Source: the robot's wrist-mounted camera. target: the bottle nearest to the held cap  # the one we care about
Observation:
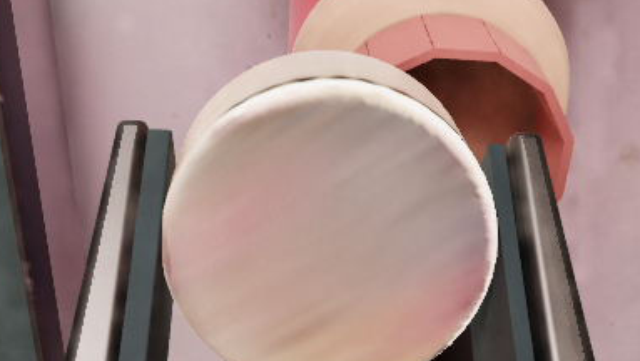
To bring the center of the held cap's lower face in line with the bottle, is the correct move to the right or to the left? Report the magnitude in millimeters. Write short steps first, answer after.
Leading end at [322, 190], bottle at [450, 161]
Gap along the axis ≈ 6.0 mm
Pushed straight on, it lands at [321, 170]
Its miss has a component of 129.0 px to the left
Scale that way ≈ 6.92 px/mm
Offset = 129.0 / 6.92 = 18.6 mm
=> 18.6 mm right
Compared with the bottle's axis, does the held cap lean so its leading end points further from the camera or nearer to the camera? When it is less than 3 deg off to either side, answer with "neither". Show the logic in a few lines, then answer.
Leading end at [322, 190]
10 mm back along its center line: [325, 219]
If it were straight, that would be at [323, 227]
The difference has a component of 6.9 px nearer to the camera
At about 6.71 px/mm, that's 6.9 / 6.71 = 1.0 mm
Its rear end leans asin(1.0 / 10) = 6° that way, so its leading end points further from the camera
=> further
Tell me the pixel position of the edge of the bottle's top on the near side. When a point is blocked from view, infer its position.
[433, 49]
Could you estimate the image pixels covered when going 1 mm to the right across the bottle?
7.0
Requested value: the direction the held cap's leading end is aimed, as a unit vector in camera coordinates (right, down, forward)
[0.01, -0.29, 0.96]
